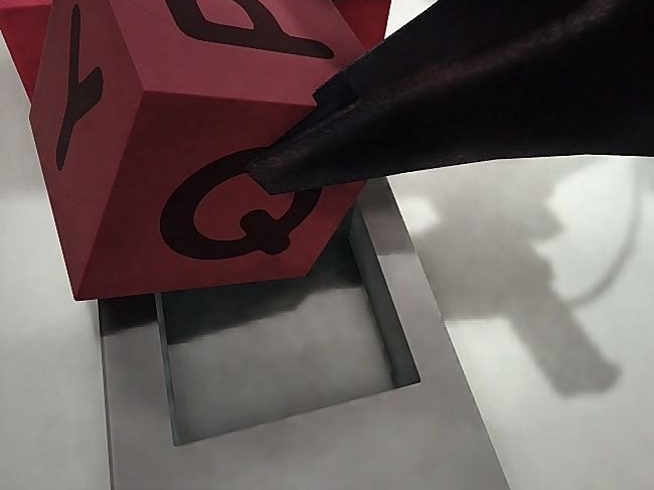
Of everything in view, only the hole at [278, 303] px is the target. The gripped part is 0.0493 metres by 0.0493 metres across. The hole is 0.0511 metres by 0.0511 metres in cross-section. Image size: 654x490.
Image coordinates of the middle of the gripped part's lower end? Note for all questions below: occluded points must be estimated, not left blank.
(170, 199)
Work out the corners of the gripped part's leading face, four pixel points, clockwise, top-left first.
(27, 117), (235, 129), (306, 276), (73, 303)
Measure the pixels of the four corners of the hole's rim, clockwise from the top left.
(146, 230), (355, 195), (421, 382), (173, 447)
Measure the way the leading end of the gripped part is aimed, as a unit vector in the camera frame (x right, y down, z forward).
[-0.47, 0.68, 0.57]
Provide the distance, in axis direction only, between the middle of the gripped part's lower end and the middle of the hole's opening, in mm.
11.1 mm
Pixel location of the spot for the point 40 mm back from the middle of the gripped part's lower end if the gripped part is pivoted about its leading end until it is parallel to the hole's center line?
(142, 60)
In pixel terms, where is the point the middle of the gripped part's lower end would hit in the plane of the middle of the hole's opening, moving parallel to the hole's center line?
(176, 227)
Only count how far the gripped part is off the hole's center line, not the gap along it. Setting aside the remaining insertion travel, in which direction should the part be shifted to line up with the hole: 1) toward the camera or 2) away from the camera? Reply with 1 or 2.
1
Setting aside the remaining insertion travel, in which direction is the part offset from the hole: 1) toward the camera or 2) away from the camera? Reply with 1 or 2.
2
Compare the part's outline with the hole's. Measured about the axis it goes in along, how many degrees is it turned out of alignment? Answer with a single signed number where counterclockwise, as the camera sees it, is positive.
+9 degrees
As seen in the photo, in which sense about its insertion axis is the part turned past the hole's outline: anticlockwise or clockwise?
anticlockwise
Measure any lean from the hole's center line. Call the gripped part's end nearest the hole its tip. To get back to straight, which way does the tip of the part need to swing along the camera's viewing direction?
Away from the camera
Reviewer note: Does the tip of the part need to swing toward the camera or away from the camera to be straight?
The tip needs to swing 7° away from the camera.
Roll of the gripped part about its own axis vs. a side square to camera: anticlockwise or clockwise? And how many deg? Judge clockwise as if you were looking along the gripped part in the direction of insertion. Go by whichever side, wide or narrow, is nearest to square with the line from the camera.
Anticlockwise, 31°
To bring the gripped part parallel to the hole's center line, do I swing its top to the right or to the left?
Left
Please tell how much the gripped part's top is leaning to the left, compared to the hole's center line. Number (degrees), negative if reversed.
-22
